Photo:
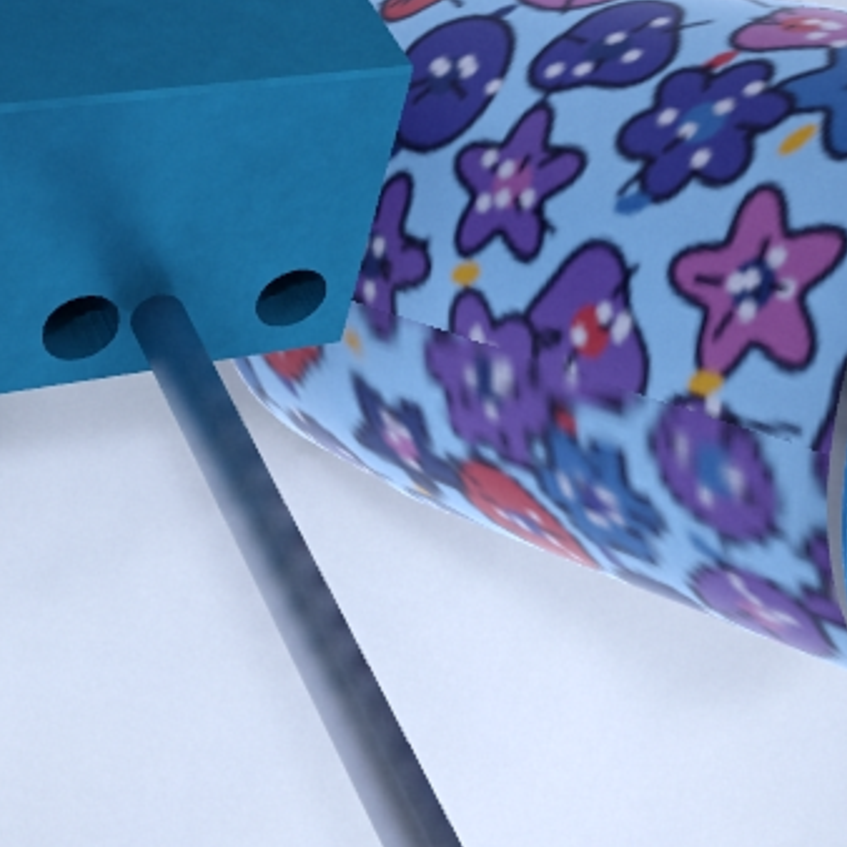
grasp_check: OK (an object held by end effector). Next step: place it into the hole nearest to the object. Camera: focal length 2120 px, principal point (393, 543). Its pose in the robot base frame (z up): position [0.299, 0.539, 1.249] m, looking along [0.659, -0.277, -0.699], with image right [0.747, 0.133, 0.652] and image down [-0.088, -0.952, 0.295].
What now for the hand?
Swing the object's tail end 9° farther from the camera, pivoting on its leading end. Move the object 8 mm left. Then slide it straight in.

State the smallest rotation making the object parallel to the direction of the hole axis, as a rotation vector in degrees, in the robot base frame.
[7, 4, 3]

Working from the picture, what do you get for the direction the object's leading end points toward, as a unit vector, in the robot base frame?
[0.22, 0.38, -0.90]

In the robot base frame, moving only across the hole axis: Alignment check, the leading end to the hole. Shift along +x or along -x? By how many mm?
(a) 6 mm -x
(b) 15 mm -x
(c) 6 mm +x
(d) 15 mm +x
a

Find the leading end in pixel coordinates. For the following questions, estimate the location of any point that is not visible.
(157, 316)

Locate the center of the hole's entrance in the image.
(81, 328)

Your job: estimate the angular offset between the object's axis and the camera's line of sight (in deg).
40°

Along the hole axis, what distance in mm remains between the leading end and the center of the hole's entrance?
3 mm

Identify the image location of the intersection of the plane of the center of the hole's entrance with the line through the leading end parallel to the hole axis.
(147, 296)
